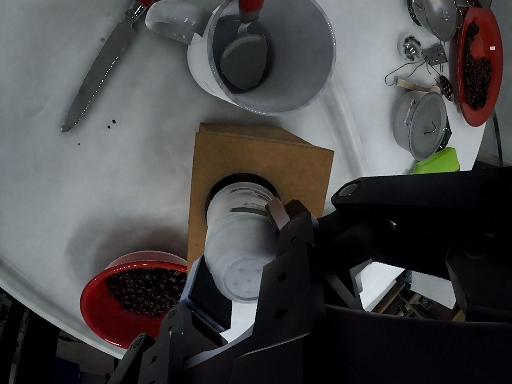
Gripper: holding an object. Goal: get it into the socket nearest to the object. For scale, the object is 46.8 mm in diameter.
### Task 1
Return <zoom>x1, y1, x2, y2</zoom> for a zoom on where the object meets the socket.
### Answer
<zoom>140, 130, 320, 310</zoom>
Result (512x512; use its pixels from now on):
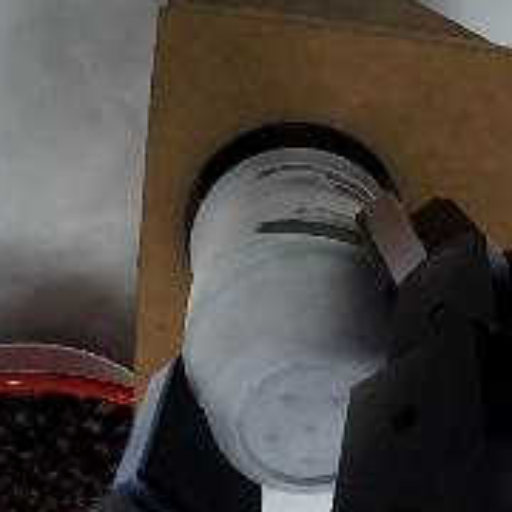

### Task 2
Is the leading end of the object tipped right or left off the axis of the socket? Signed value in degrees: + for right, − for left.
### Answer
-1

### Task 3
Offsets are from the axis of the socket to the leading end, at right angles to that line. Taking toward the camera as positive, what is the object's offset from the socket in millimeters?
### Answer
-4.1 mm

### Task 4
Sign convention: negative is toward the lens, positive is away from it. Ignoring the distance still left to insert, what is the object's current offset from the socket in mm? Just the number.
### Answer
4.1

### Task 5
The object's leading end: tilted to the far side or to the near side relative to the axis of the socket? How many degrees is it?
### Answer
Far side, 1°

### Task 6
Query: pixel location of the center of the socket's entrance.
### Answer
(294, 232)

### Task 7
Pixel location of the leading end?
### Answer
(296, 250)

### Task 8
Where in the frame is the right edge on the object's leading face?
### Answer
(401, 245)

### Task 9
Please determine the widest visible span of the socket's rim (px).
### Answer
222 px

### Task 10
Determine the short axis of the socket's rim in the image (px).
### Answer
209 px

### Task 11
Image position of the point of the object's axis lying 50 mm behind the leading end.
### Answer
(304, 352)

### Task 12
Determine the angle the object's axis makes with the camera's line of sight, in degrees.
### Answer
19°

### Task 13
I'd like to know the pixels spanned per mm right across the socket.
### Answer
4.5

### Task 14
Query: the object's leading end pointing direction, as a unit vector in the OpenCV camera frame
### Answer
[-0.07, -0.22, 0.97]

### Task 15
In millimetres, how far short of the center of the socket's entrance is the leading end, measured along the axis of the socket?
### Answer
0.7 mm

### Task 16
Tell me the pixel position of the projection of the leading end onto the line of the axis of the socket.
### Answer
(294, 233)

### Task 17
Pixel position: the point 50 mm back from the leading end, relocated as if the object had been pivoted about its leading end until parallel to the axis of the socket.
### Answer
(301, 358)

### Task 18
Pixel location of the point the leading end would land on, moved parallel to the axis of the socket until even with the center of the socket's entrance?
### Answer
(296, 249)
